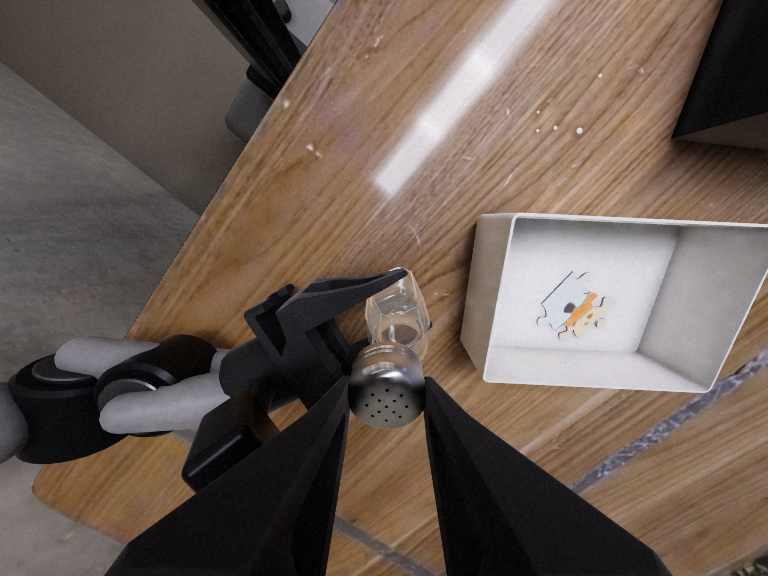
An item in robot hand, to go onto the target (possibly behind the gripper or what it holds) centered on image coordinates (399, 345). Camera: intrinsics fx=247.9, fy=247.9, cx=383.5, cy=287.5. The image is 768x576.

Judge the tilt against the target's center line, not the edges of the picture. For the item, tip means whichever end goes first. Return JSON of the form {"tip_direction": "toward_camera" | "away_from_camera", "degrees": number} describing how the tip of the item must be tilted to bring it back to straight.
{"tip_direction": "away_from_camera", "degrees": 6}

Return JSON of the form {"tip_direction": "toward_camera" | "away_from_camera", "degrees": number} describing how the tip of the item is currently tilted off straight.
{"tip_direction": "toward_camera", "degrees": 6}

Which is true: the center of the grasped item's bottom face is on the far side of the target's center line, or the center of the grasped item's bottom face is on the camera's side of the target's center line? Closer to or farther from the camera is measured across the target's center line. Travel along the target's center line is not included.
far side

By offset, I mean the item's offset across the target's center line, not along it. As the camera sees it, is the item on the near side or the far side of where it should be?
the far side

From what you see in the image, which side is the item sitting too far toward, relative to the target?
The left
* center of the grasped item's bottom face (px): (387, 370)
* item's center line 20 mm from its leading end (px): (386, 404)
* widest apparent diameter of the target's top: 56 px
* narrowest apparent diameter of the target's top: 49 px
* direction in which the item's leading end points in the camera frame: [0.02, -0.37, 0.93]
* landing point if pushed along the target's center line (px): (387, 353)
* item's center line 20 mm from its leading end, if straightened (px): (386, 400)
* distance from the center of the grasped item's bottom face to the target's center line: 8.2 mm
